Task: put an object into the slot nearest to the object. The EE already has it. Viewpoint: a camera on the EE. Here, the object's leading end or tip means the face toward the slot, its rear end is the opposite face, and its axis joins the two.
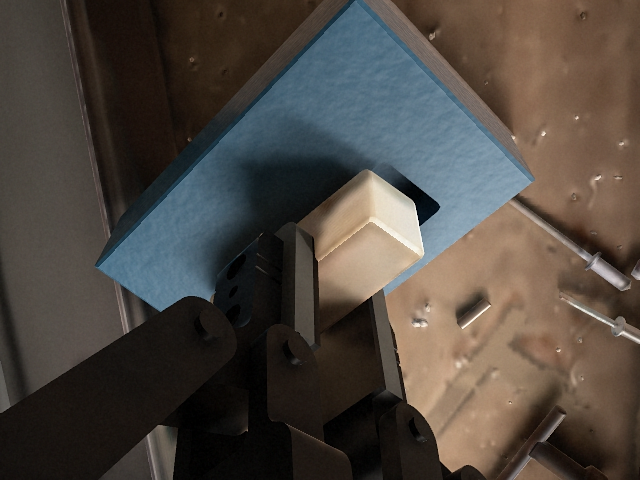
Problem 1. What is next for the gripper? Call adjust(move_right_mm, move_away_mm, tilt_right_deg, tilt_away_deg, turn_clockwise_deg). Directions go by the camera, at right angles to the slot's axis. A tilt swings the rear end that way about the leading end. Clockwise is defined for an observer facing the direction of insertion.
adjust(4.9, 3.8, -2, -6, 0)
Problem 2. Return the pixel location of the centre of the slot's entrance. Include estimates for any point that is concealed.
(325,259)
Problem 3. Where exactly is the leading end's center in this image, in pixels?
(307,252)
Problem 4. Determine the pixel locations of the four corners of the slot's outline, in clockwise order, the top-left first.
(218,304), (385,155), (443,209), (275,345)
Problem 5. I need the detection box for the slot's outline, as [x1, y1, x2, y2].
[218, 155, 443, 345]
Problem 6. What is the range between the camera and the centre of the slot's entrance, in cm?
17.4 cm
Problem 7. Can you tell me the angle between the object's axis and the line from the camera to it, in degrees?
40°
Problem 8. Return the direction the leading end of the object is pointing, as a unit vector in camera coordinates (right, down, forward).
[-0.01, -0.63, 0.78]
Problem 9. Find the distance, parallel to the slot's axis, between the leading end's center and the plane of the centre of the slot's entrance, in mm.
3 mm
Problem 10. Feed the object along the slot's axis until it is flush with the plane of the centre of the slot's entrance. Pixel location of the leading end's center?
(307,246)
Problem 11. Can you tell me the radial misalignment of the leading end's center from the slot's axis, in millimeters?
6 mm
